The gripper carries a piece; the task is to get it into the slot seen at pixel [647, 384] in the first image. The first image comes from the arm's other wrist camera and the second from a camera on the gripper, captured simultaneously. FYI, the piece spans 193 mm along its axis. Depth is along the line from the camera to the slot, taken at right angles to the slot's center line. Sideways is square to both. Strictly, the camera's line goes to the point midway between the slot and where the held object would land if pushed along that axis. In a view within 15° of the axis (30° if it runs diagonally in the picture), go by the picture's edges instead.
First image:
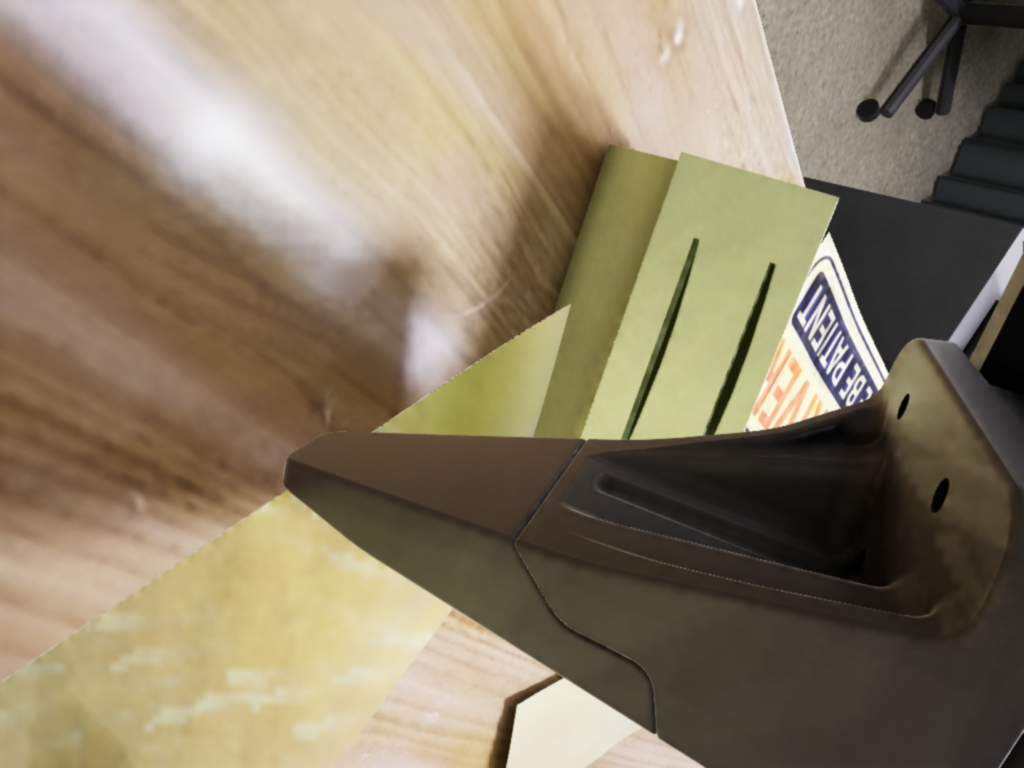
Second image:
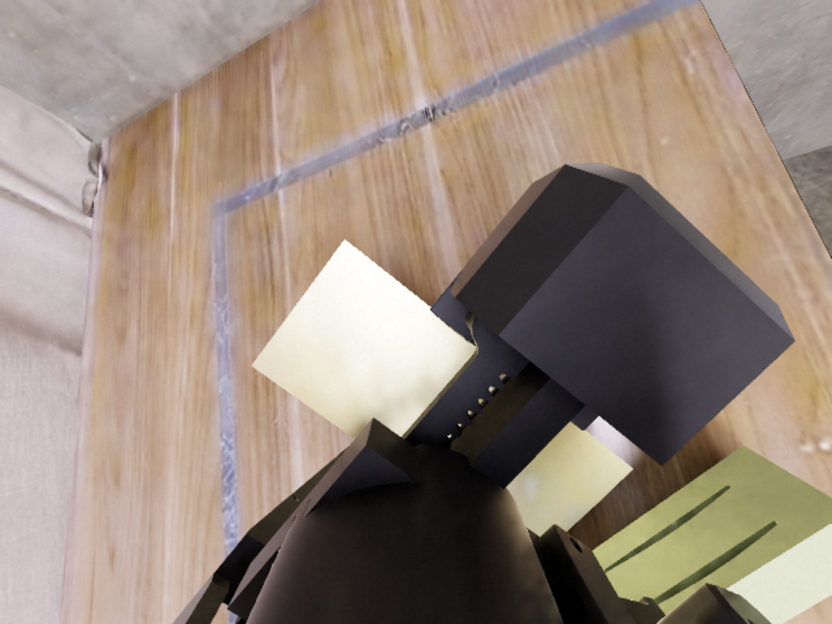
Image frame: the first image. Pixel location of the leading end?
x=532, y=435
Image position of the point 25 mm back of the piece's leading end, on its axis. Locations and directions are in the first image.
x=501, y=467
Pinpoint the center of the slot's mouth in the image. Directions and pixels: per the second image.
x=654, y=539
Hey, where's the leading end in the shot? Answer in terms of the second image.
x=580, y=518
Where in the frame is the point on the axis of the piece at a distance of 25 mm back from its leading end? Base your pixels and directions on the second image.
x=547, y=493
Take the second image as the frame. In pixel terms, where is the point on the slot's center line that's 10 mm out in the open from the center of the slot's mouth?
x=641, y=525
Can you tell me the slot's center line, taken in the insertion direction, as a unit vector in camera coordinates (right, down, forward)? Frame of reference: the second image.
[0.69, 0.72, 0.07]
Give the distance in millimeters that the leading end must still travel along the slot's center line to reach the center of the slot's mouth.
6.8 mm
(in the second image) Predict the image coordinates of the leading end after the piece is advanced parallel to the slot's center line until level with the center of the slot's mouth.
x=588, y=526
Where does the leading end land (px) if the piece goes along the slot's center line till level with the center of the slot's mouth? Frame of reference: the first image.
x=539, y=431
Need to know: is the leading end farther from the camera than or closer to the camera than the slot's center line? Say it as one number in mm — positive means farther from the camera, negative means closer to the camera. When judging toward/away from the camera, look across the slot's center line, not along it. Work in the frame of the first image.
34.8
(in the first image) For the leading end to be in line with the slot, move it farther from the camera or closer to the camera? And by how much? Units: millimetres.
34.8 mm closer
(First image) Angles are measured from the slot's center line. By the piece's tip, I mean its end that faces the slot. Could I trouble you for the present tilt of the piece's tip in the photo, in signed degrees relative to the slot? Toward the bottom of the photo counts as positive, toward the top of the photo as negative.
-8°
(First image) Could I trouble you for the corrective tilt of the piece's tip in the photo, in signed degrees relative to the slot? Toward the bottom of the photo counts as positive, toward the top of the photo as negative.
+8°
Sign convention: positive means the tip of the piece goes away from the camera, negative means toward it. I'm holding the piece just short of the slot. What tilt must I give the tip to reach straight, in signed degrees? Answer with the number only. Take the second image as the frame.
-2
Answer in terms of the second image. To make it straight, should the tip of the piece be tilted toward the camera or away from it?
The tip should be tilted 2° toward the camera.
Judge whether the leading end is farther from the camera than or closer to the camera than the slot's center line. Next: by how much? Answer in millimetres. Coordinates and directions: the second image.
28.6 mm farther
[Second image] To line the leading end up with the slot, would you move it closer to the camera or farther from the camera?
Closer
